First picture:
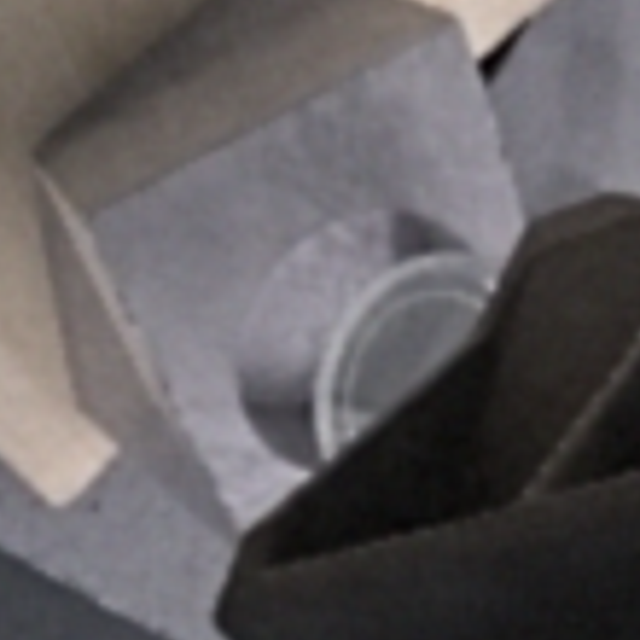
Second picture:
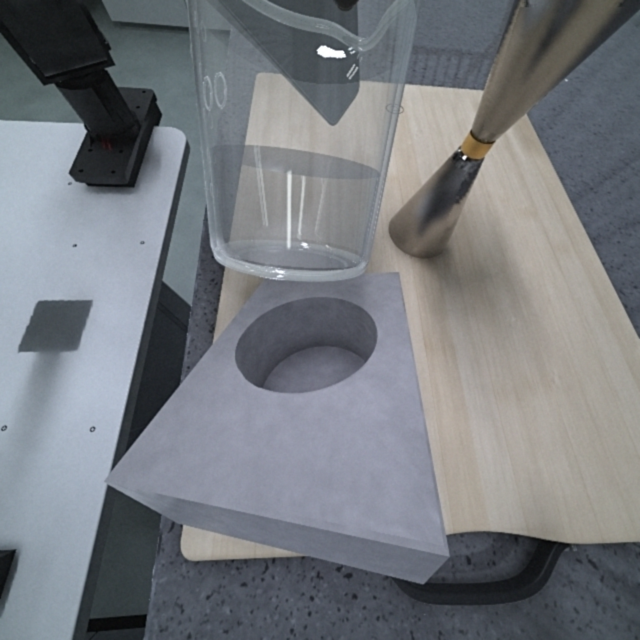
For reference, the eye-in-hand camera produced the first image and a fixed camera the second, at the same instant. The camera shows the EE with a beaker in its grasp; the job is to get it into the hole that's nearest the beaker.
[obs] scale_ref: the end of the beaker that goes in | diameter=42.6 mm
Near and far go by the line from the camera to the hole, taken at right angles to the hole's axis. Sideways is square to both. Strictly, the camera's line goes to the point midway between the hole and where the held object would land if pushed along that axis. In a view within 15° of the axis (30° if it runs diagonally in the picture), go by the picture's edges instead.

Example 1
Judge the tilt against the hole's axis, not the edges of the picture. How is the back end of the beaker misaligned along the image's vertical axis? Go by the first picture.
Tilted up

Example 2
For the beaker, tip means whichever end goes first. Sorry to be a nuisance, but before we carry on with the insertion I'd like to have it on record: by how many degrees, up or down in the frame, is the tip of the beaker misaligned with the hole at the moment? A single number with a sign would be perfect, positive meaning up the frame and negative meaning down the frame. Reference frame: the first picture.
-15.7°

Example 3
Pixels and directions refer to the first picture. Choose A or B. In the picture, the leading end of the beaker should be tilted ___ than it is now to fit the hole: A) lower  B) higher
B

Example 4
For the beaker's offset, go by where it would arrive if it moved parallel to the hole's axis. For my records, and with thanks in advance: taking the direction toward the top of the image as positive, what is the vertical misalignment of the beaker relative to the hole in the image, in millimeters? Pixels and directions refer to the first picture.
+1.2 mm

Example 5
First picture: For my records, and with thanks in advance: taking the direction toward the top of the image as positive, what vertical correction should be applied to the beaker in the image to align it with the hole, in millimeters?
-1.2 mm

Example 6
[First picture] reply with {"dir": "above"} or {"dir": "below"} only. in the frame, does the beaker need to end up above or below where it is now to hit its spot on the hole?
{"dir": "below"}

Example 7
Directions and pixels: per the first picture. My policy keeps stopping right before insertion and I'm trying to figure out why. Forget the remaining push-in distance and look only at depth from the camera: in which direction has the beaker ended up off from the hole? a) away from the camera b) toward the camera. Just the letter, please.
b

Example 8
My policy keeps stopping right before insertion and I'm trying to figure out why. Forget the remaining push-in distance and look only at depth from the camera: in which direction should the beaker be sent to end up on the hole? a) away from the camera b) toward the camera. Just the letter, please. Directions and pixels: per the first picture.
a
